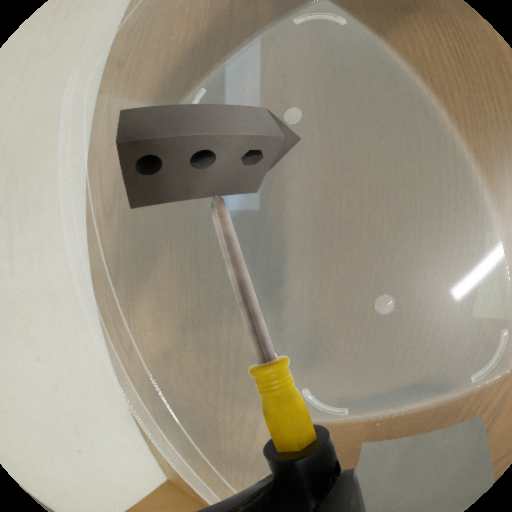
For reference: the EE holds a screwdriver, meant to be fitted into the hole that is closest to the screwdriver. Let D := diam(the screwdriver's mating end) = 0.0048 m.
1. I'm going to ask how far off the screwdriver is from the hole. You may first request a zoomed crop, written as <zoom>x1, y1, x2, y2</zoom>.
<zoom>100, 90, 330, 320</zoom>
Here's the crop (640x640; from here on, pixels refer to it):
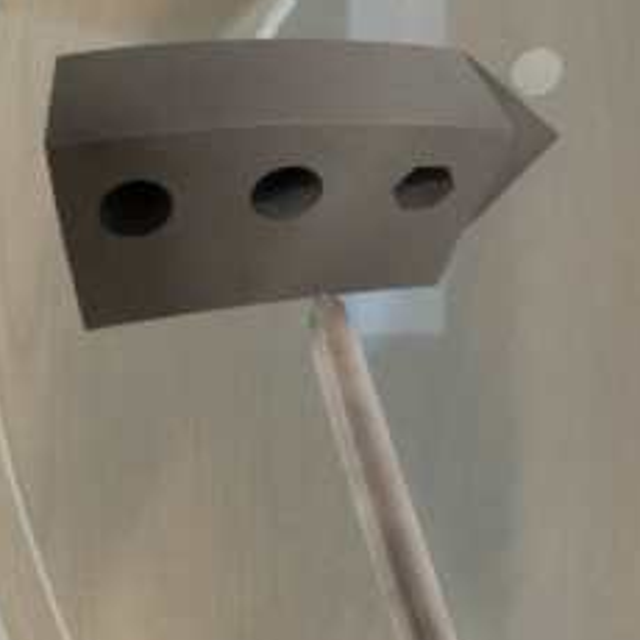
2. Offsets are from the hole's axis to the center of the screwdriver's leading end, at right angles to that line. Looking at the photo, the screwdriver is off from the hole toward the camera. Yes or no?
Yes
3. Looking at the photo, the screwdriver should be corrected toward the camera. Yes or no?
No
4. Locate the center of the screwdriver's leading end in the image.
(318, 287)
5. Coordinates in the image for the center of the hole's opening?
(286, 194)
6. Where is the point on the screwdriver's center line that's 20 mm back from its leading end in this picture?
(368, 457)
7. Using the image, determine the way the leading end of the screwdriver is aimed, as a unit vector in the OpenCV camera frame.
[-0.31, -0.90, 0.31]
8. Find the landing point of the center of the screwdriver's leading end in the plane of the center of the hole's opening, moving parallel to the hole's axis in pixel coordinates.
(287, 184)
